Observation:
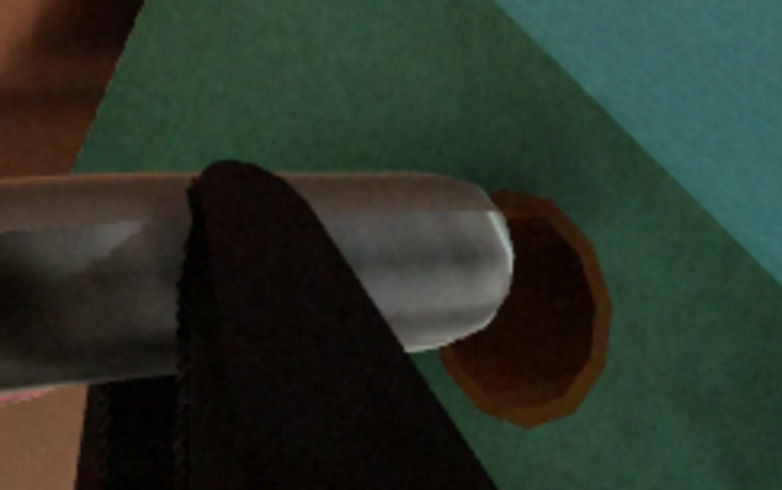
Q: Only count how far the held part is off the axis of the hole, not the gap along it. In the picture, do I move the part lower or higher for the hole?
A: Move it lower in the picture.
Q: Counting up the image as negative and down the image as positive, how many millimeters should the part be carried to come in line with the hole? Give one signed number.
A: +4.4 mm
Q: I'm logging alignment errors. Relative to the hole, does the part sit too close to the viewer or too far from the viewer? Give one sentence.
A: It sits too close to the viewer.
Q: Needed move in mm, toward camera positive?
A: -1.0 mm
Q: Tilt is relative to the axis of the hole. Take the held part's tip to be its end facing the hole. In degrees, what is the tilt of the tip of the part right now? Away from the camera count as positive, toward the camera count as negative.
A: -3°
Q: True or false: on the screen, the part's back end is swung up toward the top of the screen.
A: True
